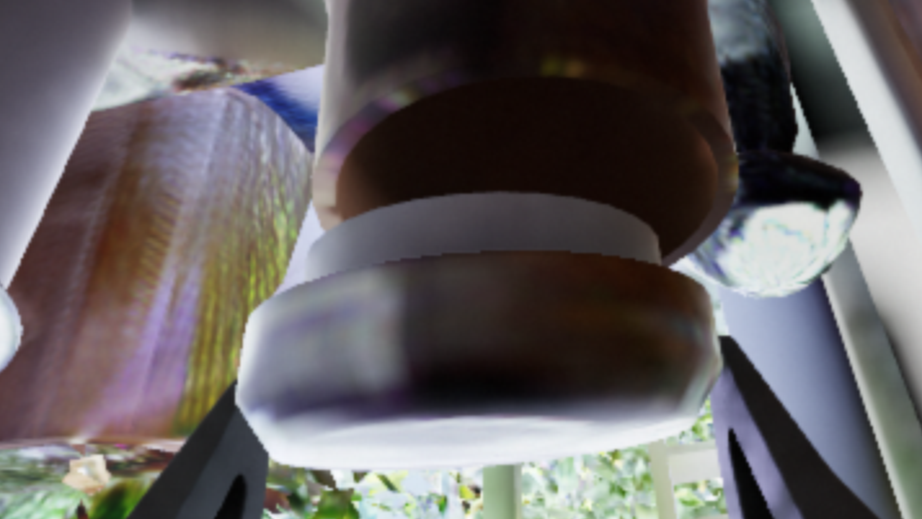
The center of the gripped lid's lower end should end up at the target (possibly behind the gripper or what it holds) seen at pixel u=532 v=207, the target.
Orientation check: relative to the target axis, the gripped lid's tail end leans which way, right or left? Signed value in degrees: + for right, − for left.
0

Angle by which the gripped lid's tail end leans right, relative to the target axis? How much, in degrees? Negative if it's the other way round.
0

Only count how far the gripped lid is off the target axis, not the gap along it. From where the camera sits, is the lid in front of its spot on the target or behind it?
behind

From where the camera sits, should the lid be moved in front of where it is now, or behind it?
in front

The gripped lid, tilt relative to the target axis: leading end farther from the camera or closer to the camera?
Closer

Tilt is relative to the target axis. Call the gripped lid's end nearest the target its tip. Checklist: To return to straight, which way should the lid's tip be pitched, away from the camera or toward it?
The tip should be pitched 11° away from the camera.

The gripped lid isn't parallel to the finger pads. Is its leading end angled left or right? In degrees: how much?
0°

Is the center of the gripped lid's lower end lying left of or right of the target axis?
Left

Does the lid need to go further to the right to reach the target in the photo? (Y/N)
Y

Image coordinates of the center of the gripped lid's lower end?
[489, 264]

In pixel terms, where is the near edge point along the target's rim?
[534, 74]

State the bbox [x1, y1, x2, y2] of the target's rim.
[336, 75, 717, 297]

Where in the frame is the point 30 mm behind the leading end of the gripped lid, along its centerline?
[491, 431]

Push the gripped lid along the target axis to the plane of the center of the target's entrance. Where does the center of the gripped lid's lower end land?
[488, 233]
